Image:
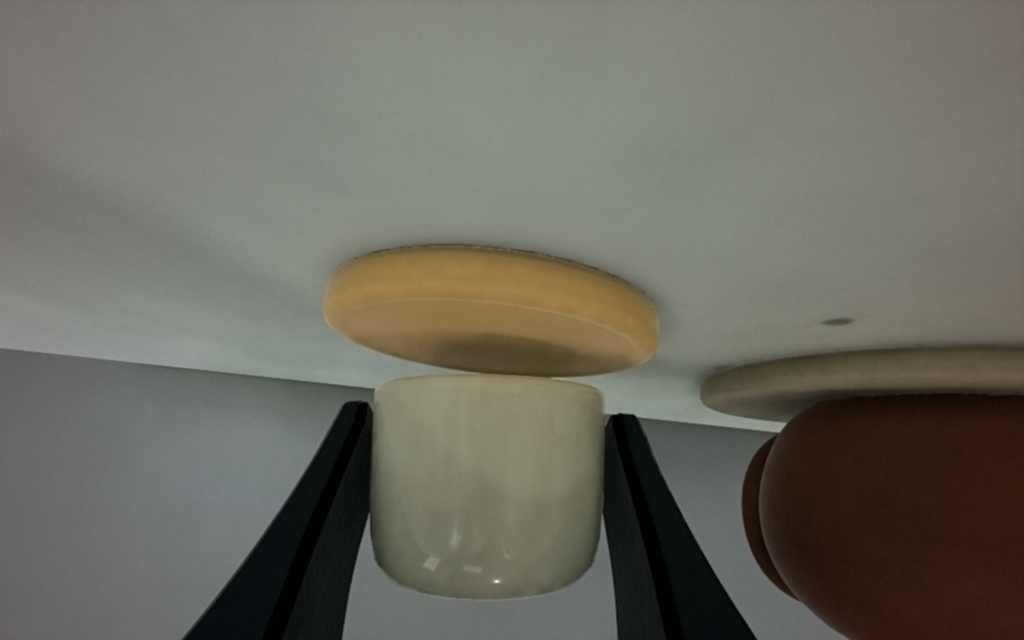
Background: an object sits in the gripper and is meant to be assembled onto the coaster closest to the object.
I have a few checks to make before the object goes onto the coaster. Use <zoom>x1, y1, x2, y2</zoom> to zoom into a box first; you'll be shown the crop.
<zoom>200, 40, 800, 640</zoom>
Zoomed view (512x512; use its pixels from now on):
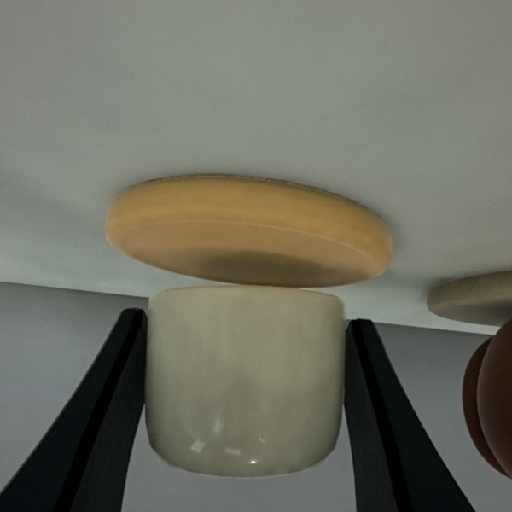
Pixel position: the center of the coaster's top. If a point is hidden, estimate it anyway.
(248, 259)
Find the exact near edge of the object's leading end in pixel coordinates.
(251, 284)
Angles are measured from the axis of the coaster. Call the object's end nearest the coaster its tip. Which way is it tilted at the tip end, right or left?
left
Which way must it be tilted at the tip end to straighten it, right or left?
right
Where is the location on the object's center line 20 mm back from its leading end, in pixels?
(245, 373)
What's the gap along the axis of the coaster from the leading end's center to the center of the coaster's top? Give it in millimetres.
9.6 mm
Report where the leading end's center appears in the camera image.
(248, 300)
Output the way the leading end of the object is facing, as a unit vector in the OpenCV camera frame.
[0.03, -0.96, 0.29]
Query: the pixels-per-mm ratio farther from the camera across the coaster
0.9
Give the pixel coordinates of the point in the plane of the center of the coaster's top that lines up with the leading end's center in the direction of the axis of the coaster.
(251, 268)
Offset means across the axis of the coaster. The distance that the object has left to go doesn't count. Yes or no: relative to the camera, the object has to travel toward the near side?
Yes
